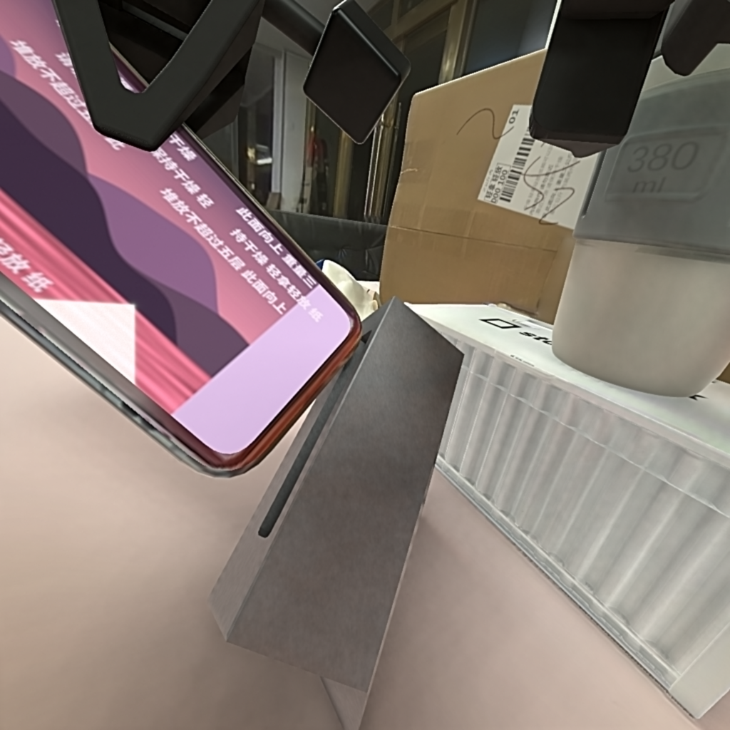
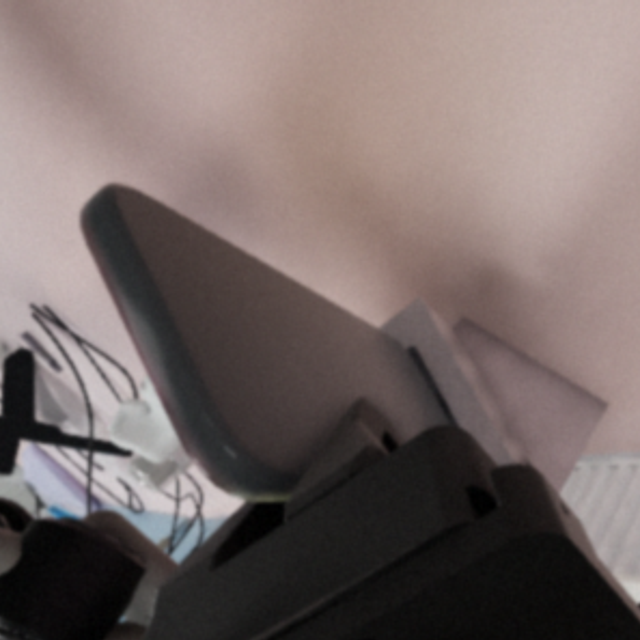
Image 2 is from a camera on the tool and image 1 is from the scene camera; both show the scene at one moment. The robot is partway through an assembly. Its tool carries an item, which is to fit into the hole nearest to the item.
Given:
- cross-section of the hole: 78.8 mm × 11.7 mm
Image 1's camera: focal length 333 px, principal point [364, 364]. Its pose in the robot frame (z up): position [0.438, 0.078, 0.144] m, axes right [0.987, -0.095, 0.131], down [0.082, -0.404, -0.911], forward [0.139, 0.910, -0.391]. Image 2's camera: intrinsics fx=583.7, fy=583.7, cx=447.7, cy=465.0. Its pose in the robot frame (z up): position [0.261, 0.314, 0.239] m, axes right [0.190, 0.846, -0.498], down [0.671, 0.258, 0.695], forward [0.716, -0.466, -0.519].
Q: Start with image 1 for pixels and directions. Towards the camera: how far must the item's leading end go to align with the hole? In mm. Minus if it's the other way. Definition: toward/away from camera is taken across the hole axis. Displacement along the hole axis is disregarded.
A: 0.5
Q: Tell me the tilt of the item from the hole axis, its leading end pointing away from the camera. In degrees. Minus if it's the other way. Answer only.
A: -3
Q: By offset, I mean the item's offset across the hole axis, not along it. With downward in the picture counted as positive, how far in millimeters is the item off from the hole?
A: -2.7 mm
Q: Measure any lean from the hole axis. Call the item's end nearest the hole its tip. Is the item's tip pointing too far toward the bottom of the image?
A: Yes
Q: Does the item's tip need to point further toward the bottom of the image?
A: No
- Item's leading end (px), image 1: [312, 400]
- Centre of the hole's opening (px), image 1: [323, 416]
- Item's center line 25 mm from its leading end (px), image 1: [257, 347]
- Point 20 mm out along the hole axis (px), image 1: [273, 384]
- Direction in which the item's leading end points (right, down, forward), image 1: [0.68, 0.70, 0.20]
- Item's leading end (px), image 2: [434, 415]
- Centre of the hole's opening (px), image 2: [438, 413]
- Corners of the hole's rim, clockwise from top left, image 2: [395, 357], [414, 344], [486, 476], [465, 490]
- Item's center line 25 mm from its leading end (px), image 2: [414, 409]
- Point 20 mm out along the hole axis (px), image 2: [420, 401]
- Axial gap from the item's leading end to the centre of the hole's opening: 6.2 mm
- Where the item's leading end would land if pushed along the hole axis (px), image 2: [440, 419]
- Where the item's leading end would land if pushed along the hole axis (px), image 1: [327, 409]
